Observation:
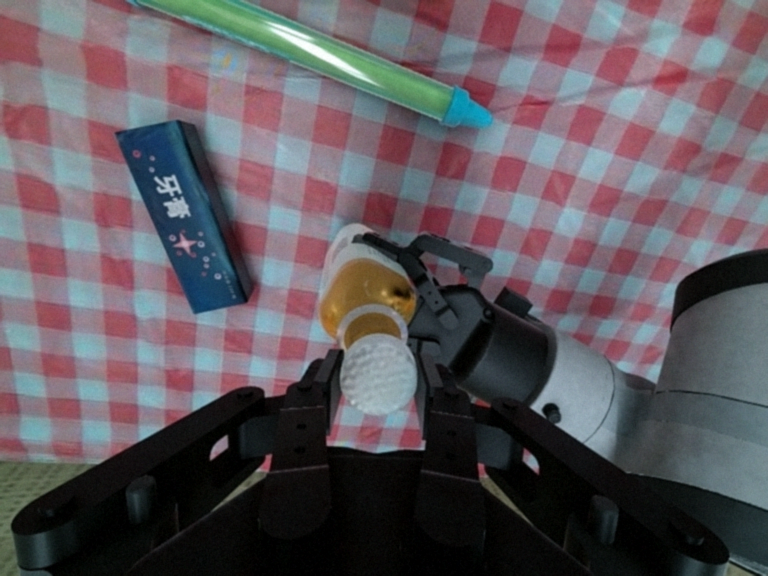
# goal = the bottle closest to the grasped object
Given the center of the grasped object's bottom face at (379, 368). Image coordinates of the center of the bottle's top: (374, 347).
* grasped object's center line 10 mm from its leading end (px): (378, 377)
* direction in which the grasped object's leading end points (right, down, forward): [0.00, -0.17, 0.99]
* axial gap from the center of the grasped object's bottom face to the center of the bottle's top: 23 mm
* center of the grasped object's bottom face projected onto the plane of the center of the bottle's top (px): (374, 342)
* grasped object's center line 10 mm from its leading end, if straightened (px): (381, 381)
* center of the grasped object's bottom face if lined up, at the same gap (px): (378, 374)
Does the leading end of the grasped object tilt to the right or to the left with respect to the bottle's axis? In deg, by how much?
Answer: right, 5.1°
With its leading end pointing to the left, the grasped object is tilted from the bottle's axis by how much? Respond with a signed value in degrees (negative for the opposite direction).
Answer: -5.1
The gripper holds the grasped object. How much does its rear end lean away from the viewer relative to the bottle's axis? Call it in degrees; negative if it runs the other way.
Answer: -14.4
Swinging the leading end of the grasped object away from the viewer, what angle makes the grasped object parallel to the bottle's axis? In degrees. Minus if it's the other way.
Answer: -14.4
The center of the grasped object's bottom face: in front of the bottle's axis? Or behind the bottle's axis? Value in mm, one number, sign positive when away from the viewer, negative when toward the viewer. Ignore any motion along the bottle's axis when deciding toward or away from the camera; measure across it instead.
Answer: -3
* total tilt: 15.3°
